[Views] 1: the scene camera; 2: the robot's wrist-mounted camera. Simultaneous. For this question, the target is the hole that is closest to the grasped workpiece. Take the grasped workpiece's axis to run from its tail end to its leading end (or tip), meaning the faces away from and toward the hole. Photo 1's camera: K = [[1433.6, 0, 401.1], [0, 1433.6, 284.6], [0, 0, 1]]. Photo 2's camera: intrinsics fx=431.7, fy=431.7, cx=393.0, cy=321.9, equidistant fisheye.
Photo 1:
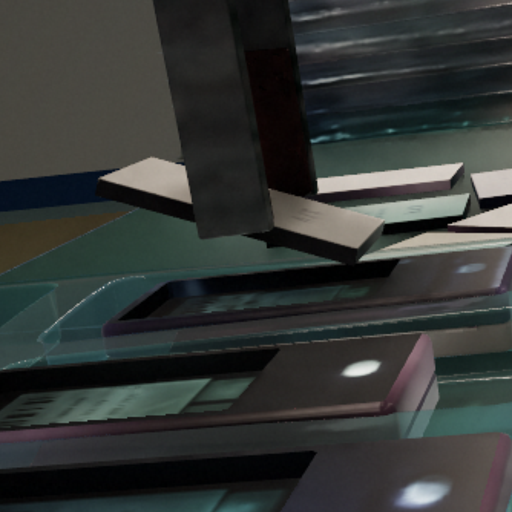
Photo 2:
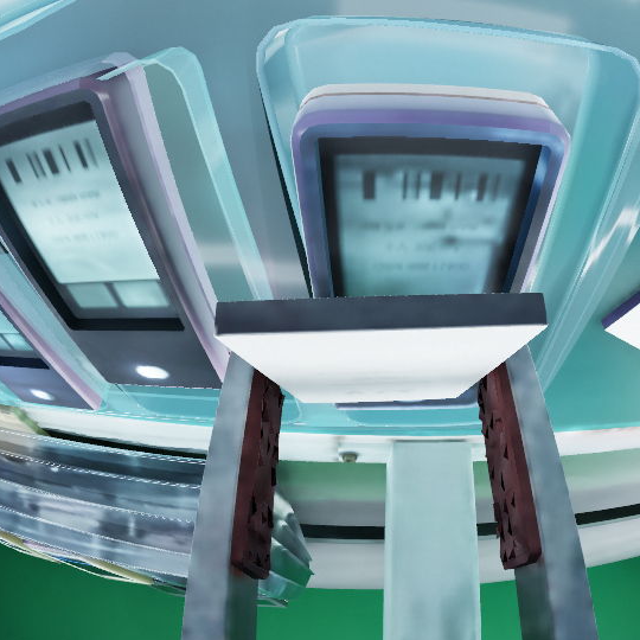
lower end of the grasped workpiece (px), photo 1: (244, 216)
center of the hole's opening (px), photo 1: (264, 288)
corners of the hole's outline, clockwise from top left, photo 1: (114, 321), (167, 282), (402, 258), (375, 296)
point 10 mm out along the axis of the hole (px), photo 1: (258, 252)
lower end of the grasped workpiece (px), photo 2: (379, 357)
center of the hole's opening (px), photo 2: (423, 274)
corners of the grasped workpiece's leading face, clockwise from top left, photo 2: (215, 301), (543, 291), (455, 381), (303, 386)
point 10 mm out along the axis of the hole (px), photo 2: (427, 308)
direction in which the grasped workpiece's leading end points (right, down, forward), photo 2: [-0.04, -0.95, 0.30]
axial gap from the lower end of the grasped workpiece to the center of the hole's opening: 22 mm
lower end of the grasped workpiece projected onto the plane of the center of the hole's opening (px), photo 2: (378, 277)
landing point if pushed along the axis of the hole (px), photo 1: (257, 297)
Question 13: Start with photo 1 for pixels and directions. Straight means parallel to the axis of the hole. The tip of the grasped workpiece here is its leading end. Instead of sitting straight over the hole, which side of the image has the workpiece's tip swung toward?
Left
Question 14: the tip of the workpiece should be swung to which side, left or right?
right
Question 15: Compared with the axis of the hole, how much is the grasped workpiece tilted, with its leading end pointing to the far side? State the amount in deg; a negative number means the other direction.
5
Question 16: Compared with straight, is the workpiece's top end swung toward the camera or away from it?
The top end is swung toward the camera.
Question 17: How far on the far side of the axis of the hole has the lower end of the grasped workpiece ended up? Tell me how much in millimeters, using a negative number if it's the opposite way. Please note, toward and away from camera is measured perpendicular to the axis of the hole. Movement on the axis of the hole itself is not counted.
-10
